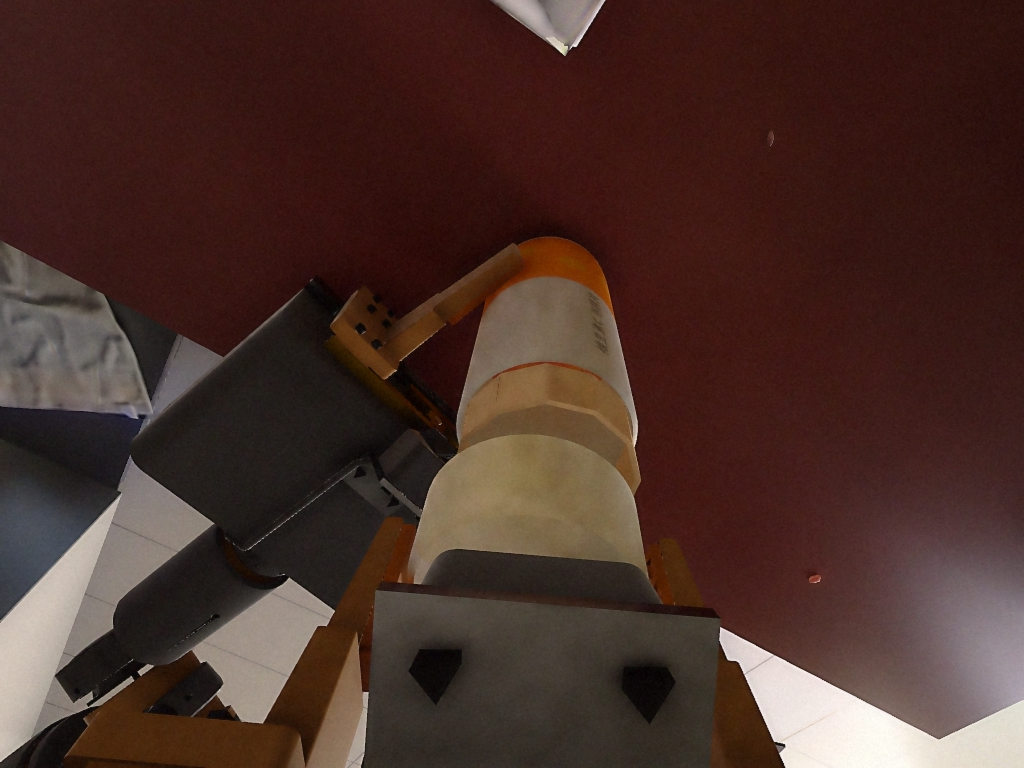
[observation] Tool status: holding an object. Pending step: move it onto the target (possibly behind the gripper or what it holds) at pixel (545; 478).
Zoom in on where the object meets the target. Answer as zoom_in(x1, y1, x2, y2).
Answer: zoom_in(340, 290, 730, 680)
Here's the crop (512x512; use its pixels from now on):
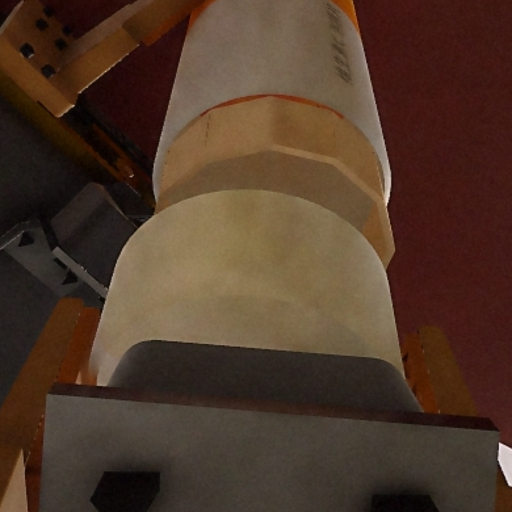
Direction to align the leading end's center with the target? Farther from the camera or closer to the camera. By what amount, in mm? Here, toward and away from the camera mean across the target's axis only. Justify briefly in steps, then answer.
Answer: Leading end at (249, 302), target at (269, 247)
Gap along the axis ≈ 10.1 mm
Pushed straight on, it lands at (250, 265)
Its miss has a component of 18.2 px farther from the camera
Scale that way ≈ 3.92 px/mm
Offset = 18.2 / 3.92 = 4.6 mm
=> Closer, 4.6 mm
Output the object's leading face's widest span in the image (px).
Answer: 278 px
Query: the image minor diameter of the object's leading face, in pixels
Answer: 206 px
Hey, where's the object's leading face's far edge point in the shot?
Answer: (247, 396)
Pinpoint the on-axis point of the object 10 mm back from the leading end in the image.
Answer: (247, 342)
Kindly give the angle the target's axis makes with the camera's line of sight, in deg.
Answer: 40°
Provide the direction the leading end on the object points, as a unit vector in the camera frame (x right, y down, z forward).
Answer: [0.06, -0.50, 0.86]
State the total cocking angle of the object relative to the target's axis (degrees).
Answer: 1°
